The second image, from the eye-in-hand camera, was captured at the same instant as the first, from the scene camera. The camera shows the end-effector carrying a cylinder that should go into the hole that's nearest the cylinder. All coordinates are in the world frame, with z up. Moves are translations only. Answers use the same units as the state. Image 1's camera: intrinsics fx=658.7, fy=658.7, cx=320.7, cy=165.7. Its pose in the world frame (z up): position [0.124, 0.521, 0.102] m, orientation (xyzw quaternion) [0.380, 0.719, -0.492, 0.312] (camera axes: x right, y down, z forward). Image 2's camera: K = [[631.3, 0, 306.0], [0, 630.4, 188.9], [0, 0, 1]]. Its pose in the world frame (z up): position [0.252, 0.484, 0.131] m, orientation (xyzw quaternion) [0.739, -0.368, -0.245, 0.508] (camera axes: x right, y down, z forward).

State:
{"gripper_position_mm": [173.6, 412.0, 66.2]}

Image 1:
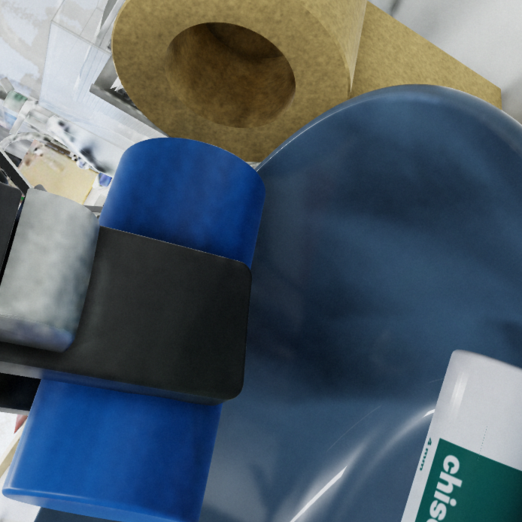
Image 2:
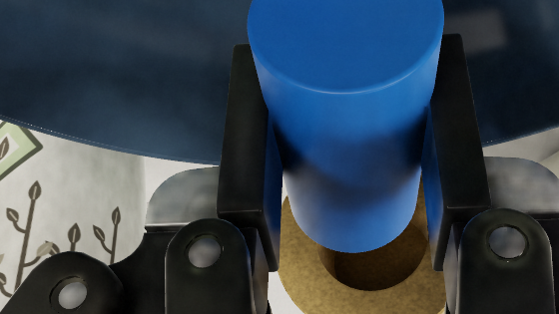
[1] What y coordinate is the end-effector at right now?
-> 412.0
